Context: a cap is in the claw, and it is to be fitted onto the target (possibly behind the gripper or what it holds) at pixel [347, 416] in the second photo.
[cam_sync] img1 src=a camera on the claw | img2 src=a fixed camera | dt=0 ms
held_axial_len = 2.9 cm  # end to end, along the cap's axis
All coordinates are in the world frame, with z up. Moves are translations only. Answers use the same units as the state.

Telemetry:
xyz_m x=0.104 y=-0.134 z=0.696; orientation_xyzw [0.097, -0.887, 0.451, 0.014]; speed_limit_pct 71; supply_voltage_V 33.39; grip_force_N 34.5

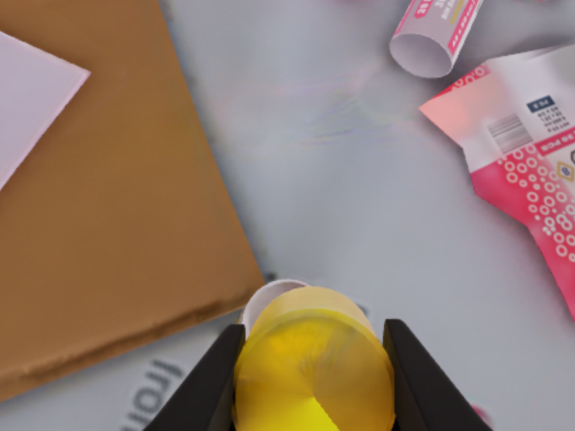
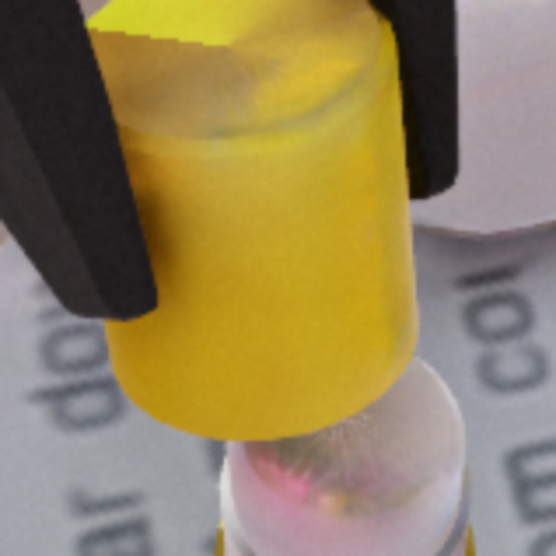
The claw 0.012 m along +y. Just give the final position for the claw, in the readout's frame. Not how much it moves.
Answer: x=0.104 y=-0.122 z=0.696
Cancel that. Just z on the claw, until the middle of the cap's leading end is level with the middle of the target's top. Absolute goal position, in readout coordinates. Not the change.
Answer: x=0.104 y=-0.134 z=0.689
